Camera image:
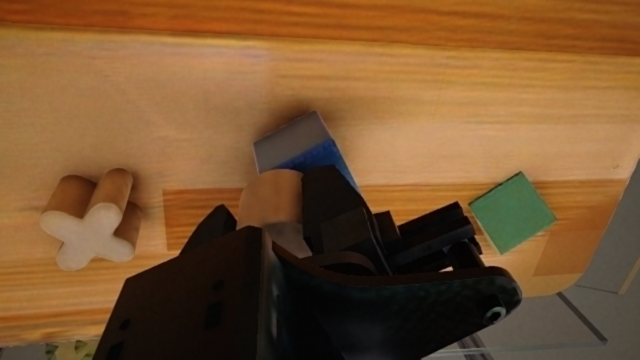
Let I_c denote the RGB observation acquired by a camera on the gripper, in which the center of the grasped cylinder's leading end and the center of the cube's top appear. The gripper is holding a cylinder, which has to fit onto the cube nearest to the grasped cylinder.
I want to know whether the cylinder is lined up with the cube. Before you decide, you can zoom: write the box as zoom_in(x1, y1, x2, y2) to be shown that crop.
zoom_in(100, 20, 440, 360)
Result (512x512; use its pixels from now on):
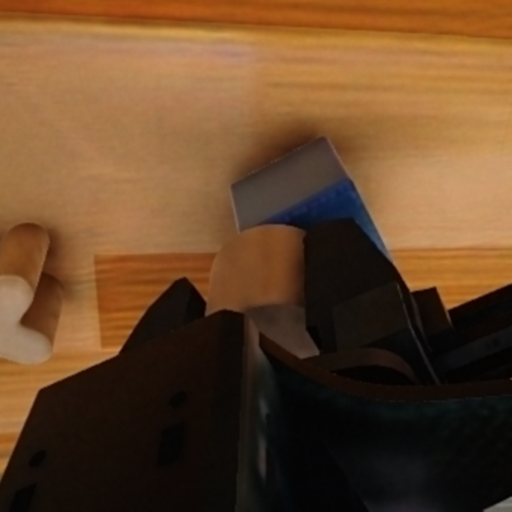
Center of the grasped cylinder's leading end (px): (274, 278)
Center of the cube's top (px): (323, 260)
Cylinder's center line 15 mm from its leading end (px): (275, 317)
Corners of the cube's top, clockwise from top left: (236, 240), (351, 180), (402, 277), (297, 331)
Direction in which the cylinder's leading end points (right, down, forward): [-0.08, -0.50, 0.86]
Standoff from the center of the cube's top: 2.4 mm
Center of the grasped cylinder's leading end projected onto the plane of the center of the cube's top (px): (273, 272)
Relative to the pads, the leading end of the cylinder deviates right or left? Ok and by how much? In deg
0.3 degrees right
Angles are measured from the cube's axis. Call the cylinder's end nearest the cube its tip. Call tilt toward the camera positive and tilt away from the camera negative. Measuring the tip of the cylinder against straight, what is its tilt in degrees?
-1.8°
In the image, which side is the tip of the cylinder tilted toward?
Right
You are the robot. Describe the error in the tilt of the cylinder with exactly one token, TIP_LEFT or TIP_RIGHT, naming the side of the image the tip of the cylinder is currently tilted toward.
TIP_RIGHT
